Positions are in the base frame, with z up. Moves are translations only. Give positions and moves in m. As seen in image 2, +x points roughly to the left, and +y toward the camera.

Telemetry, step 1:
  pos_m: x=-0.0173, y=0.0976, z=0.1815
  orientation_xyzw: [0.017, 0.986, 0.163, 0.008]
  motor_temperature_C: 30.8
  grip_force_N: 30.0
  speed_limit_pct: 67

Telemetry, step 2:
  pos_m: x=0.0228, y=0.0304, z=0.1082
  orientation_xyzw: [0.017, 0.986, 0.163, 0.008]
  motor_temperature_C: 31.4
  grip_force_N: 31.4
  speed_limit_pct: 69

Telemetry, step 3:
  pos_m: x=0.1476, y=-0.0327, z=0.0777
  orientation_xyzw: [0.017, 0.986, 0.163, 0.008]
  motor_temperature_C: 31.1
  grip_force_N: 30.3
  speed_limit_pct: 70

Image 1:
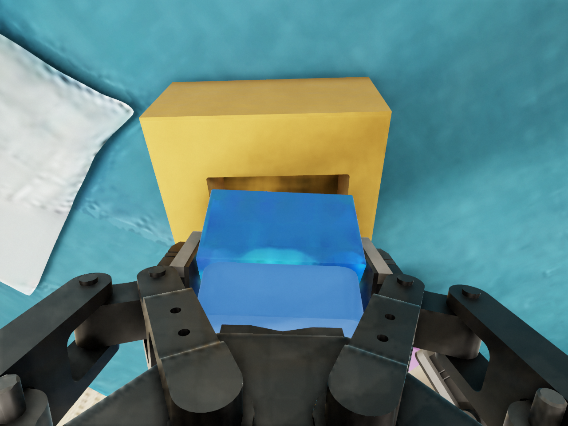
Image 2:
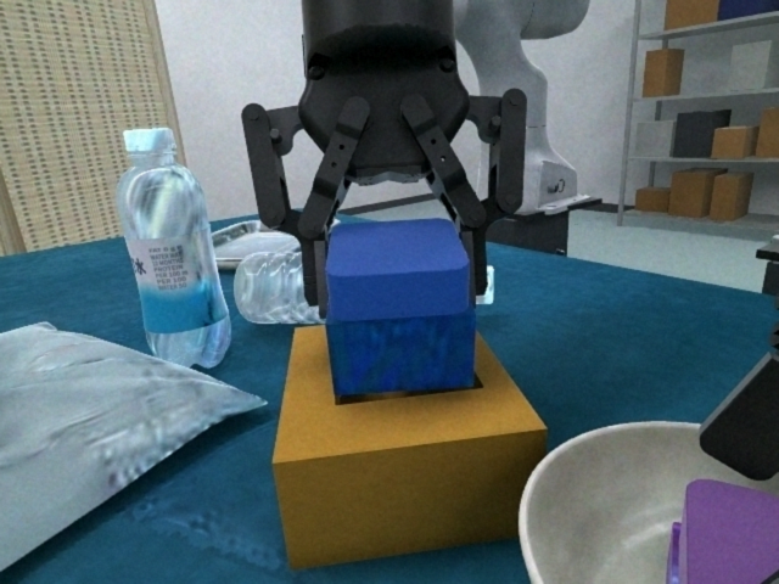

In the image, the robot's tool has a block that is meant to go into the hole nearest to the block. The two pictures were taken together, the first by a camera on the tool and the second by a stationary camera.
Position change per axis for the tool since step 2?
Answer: x=0.1248, y=-0.0631, z=-0.0305
